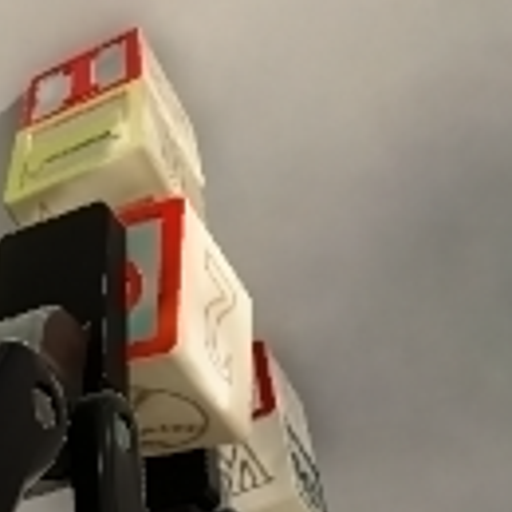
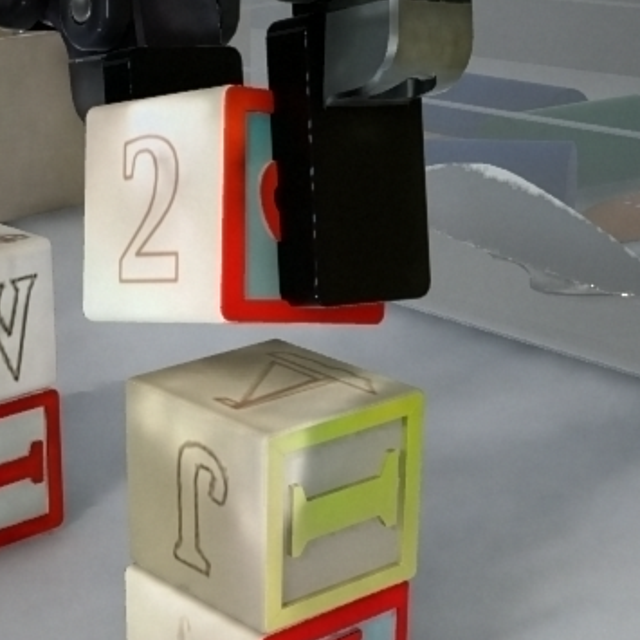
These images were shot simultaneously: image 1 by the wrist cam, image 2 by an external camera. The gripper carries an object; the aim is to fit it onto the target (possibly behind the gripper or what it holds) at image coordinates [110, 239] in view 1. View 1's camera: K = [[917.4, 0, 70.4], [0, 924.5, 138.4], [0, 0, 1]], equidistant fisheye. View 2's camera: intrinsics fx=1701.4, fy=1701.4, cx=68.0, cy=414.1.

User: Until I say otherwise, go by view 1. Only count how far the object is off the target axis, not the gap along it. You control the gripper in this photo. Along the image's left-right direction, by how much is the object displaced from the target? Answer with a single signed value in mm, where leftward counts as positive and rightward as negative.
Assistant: -6.1 mm
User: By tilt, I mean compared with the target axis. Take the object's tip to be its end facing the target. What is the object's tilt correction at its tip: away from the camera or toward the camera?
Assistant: The tip needs 17° away from the camera.
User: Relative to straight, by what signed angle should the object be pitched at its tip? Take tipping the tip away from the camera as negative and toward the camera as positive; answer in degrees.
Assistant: -17°
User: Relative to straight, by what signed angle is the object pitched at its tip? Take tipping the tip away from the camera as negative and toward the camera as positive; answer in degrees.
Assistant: +17°
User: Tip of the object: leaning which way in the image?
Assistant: Right
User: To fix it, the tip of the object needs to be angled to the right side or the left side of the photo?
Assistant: It needs to be angled to the left side.
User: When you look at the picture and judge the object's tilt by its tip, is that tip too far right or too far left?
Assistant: The tip is too far right.
